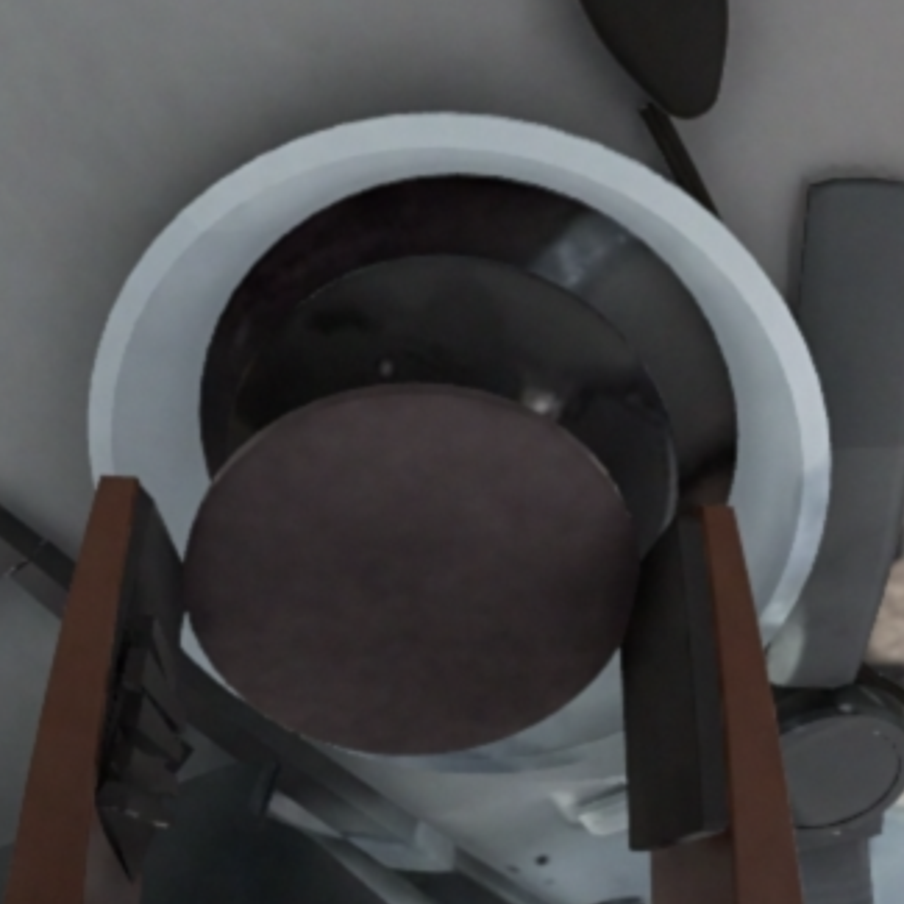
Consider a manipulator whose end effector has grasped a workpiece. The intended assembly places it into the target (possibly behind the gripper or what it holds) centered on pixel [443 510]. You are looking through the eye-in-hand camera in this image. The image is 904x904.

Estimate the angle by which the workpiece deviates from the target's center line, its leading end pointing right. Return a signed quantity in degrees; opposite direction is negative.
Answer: -10
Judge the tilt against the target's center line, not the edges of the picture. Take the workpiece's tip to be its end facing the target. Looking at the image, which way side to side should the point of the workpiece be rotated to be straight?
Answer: Right
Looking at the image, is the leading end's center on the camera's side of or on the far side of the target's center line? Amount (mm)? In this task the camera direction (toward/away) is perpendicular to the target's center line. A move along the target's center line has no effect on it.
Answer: far side, 1 mm
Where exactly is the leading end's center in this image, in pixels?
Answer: (411, 584)
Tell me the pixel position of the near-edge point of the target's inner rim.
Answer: (530, 157)
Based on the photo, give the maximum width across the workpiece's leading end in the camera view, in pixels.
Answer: 445 px
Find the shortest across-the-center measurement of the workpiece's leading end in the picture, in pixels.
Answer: 356 px
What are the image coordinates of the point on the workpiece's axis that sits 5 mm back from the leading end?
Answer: (412, 608)
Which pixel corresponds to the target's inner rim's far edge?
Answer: (382, 747)
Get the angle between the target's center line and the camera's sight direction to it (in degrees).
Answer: 33°
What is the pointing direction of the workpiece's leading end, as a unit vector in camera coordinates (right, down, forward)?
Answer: [-0.02, -0.51, 0.86]
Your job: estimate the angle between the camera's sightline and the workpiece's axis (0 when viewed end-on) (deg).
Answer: 38°
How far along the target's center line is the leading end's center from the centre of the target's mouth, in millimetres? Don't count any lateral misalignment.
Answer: 18 mm
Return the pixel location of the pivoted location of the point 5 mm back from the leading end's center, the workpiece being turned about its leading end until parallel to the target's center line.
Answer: (405, 607)
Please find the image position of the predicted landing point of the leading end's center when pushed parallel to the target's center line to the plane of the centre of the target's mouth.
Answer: (430, 511)
